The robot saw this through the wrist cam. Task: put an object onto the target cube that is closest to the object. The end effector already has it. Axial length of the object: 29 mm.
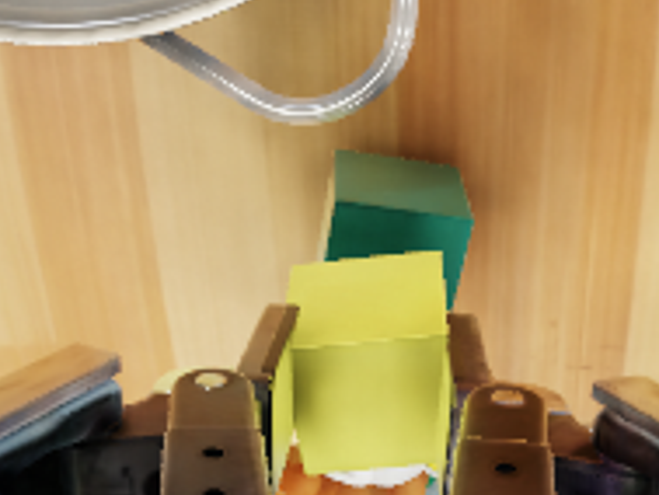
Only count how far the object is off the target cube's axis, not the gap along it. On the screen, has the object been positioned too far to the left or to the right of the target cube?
It has been positioned too far to the left.

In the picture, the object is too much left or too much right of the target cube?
Too much left

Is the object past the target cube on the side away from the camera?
Yes

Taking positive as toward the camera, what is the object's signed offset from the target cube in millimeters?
-2.4 mm

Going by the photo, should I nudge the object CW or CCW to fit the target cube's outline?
Nudge it 17° CW.

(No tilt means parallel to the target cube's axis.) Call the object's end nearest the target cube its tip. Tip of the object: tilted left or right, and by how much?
Right by 3°

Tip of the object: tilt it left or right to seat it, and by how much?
Left by 3°

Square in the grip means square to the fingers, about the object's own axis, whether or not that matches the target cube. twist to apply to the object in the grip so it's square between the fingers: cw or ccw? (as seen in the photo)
cw

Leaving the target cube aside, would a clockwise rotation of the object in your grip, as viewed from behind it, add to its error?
No
